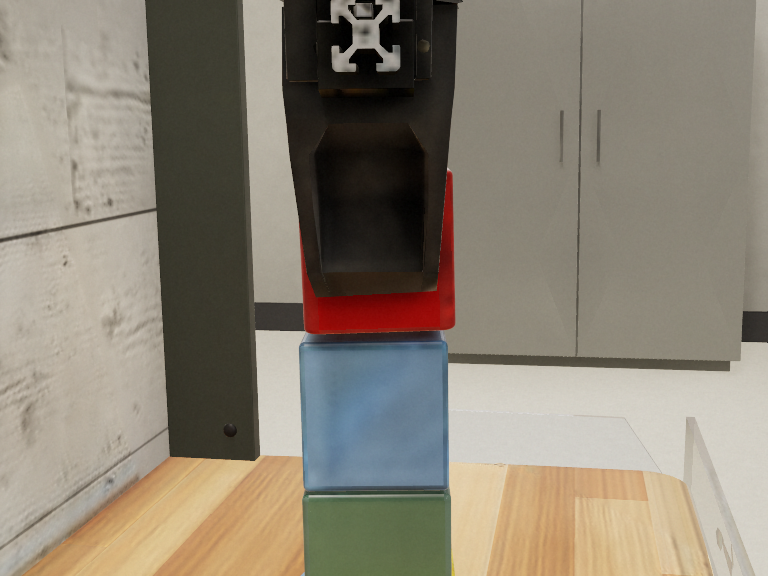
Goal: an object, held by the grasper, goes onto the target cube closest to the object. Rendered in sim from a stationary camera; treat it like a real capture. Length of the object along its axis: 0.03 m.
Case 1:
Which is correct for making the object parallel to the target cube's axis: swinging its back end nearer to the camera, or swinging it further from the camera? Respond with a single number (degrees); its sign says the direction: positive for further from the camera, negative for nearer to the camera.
1

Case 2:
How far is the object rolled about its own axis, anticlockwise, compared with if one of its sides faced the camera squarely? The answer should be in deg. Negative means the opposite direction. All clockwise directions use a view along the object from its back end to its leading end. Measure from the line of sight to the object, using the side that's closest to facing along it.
-1

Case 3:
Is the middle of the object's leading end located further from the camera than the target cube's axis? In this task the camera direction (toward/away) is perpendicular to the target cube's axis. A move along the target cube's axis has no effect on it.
No

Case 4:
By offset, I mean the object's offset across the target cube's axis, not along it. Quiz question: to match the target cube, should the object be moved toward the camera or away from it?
Away from it

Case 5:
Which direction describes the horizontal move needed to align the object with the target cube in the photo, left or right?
Left

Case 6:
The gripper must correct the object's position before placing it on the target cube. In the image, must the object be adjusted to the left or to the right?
To the left
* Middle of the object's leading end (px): (380, 316)
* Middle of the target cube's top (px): (374, 327)
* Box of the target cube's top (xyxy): [297, 313, 448, 343]
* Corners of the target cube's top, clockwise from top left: (311, 314), (442, 313), (448, 341), (297, 343)
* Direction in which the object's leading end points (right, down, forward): [0.03, 0.98, 0.19]
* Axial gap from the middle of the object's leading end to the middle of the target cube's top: 2.7 mm
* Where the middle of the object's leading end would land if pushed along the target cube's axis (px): (380, 329)
